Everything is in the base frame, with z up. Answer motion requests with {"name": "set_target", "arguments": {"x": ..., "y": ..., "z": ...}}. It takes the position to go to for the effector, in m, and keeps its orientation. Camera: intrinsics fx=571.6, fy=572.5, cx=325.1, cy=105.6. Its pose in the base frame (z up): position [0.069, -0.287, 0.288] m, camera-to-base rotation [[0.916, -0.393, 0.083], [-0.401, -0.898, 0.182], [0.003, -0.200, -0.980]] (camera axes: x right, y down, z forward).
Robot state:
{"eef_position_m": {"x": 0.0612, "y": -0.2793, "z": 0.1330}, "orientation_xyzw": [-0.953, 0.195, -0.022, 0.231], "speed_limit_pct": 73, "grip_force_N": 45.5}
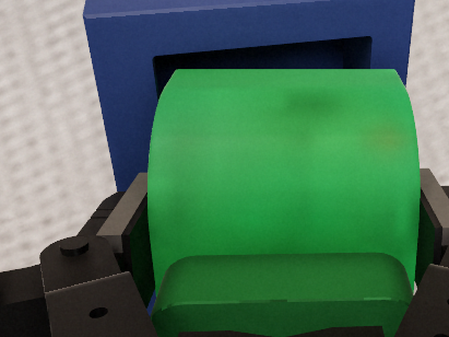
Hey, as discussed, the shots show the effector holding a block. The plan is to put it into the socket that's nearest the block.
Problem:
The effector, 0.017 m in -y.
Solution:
{"name": "set_target", "arguments": {"x": 0.0612, "y": -0.2963, "z": 0.1330}}
